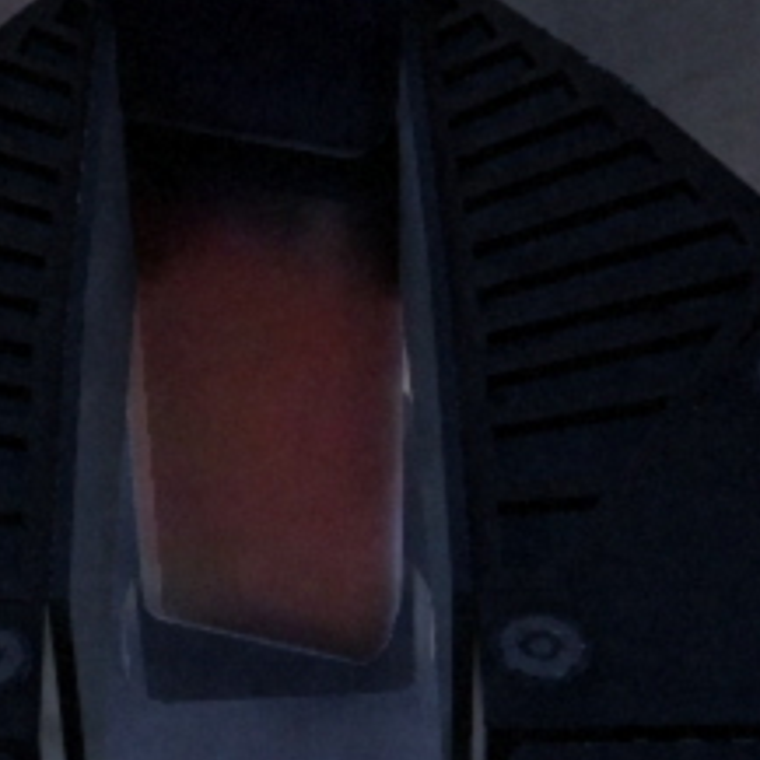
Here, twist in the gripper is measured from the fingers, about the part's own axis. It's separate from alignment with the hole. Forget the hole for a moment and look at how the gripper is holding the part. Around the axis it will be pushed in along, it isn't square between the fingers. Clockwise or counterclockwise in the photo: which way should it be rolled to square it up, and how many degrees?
counterclockwise, 17 degrees
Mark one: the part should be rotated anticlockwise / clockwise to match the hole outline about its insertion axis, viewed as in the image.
anticlockwise
